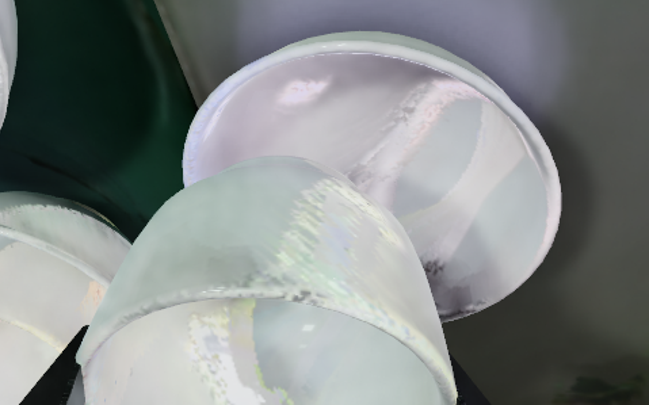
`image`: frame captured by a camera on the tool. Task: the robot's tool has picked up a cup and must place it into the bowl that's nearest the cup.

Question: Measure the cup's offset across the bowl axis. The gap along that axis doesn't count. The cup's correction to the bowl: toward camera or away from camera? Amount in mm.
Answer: Toward camera, 6 mm.

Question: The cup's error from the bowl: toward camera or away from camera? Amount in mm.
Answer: Away from camera, 6 mm.

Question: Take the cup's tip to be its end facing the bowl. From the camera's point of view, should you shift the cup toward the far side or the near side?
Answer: The near side

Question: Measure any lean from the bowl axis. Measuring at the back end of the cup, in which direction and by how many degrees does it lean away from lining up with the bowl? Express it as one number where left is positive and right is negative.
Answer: -8.0°

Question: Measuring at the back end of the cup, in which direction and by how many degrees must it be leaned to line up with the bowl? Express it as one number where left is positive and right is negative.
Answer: +8.0°

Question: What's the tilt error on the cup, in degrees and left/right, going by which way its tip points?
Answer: 8.0° left

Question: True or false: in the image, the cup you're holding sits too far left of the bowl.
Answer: True
